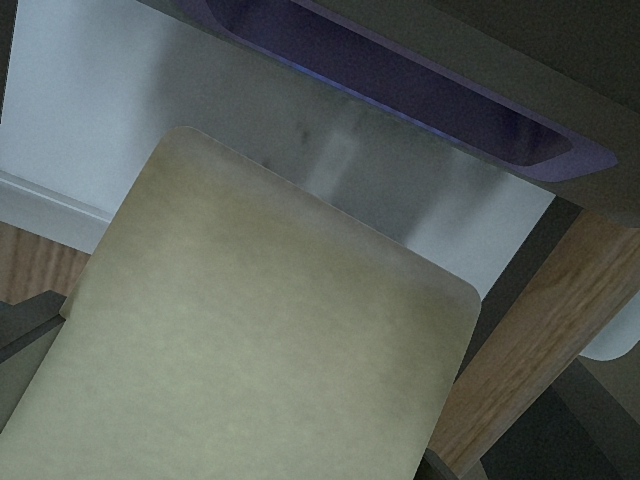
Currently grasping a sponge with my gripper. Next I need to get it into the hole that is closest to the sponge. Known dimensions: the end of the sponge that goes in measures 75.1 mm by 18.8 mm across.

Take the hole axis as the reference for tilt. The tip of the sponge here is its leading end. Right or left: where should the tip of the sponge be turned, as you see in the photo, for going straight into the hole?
left
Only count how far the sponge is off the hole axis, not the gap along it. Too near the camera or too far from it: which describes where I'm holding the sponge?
Too far from it.
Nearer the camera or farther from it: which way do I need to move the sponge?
Nearer the camera.
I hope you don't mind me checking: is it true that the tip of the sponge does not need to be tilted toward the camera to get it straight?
No
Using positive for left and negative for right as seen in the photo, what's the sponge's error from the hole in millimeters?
-1.9 mm
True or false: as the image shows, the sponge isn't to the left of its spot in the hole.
True
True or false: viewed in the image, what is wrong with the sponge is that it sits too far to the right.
True
